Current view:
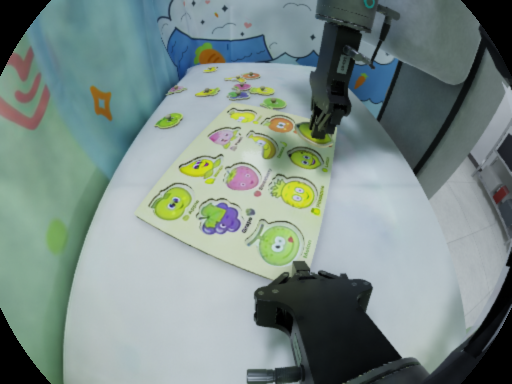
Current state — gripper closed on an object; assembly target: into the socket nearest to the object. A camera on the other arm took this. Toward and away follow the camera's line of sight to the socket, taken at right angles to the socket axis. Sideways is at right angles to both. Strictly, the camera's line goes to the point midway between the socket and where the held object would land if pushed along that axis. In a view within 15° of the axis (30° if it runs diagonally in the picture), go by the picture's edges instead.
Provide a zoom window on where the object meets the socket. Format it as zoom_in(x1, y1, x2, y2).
zoom_in(250, 90, 350, 190)
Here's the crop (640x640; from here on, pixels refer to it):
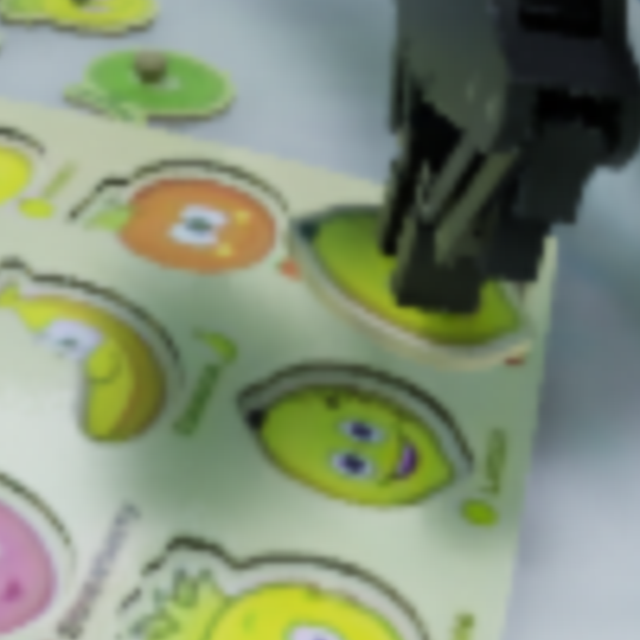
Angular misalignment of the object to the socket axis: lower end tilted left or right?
Left
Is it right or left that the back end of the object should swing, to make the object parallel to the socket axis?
Left
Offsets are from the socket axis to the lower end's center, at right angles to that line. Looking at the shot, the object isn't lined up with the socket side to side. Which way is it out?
Right
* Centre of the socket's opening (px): (357, 429)
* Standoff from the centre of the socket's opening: 42 mm
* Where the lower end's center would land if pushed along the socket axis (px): (370, 430)
